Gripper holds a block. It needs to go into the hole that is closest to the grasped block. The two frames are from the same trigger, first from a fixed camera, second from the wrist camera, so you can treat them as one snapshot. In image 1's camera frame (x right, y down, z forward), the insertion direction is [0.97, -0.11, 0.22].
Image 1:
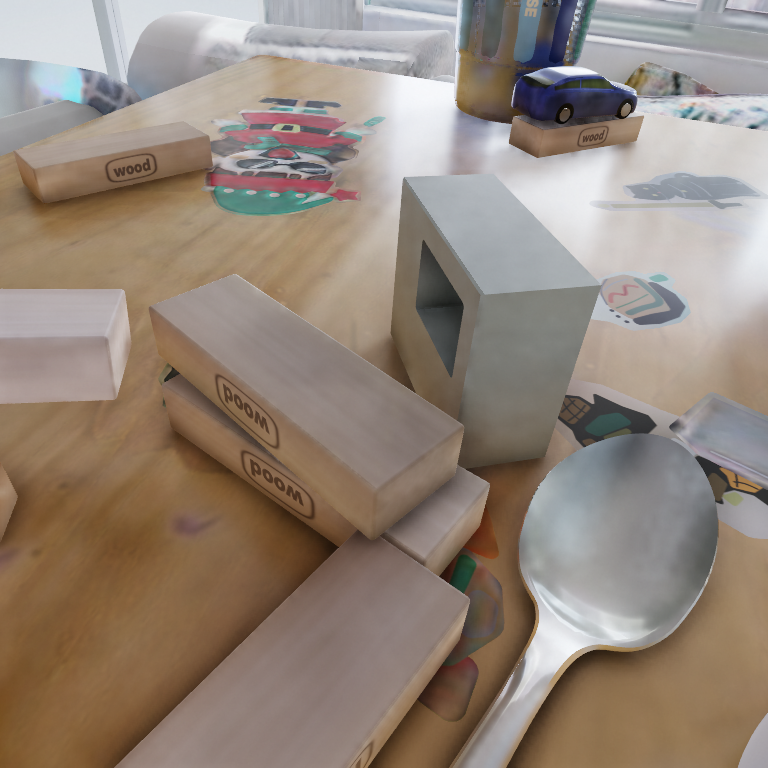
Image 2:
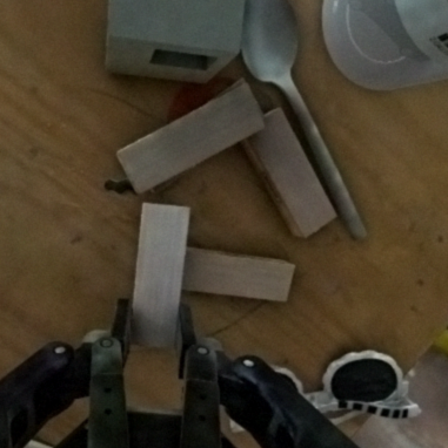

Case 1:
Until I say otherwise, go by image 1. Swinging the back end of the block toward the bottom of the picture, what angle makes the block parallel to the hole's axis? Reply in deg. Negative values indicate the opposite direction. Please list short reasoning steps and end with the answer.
Leading end at [121, 341]
20 mm back along its center line: [16, 343]
If it were straight, that would be at [17, 350]
The difference has a component of 7.6 px toward the top of the picture
At about 4.92 px/mm, that's 7.6 / 4.92 = 1.5 mm
Its back end leans asin(1.5 / 20) = 4° that way, so its leading end points toward the bottom of the picture
Answer: +4

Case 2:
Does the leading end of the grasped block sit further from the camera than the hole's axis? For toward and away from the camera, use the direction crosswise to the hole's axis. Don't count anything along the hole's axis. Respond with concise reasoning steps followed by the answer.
Image 1: leading end at [121, 341], hole at [436, 306]
Image 2: leading end at [166, 205], hole at [182, 60]
Let g be the gap along the axis, d the offset away from image 1's camera, and s the offset downward in image 1
s ≈ 1.8 mm
In image 1 it looks 67.1 mm out along the axis: 0.95 g + 0.31 d = 67.1
In image 2 it looks -2.0 mm across the axis (right is positive): -0.92 d + 0.38 s = -2.0
Solving: g = 69.7 mm, d = 2.9 mm
Answer: yes

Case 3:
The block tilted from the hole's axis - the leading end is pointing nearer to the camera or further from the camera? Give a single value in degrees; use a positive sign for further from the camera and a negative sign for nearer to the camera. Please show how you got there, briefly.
Leading end at [121, 341]
20 mm back along its center line: [16, 343]
If it were straight, that would be at [17, 350]
The difference has a component of 0.2 px nearer to the camera
At about 1.74 px/mm, that's 0.2 / 1.74 = 0.1 mm
Its back end leans asin(0.1 / 20) = 0° that way
Answer: 0

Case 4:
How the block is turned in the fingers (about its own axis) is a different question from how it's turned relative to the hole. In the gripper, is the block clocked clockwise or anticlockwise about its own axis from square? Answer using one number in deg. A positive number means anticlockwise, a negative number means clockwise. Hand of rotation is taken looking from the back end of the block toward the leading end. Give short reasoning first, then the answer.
Across its leading end, its midline runs from [116, 310] to [125, 371]
Square in the fingers, that would run from [116, 310] to [125, 371]
So it's rolled about 0°
Answer: 0

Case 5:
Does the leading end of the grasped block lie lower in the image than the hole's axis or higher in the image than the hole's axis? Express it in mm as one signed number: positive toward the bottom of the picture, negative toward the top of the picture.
+1.8

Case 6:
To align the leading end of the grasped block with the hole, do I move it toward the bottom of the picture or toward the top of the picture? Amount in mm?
1.8 mm up

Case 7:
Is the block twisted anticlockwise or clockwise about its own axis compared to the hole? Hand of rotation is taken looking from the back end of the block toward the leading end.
anticlockwise
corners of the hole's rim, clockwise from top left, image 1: [422, 238], [464, 304], [451, 379], [415, 307]
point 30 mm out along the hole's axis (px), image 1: [308, 317]
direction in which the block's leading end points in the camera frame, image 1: [0.97, -0.03, 0.23]
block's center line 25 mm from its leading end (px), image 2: [161, 251]
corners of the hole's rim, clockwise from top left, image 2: [155, 48], [219, 57], [206, 70], [148, 63]
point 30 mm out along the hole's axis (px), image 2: [176, 125]
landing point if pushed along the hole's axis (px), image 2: [178, 62]
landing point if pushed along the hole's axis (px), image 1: [433, 314]

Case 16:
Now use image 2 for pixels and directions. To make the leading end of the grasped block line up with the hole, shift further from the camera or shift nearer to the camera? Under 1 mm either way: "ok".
nearer
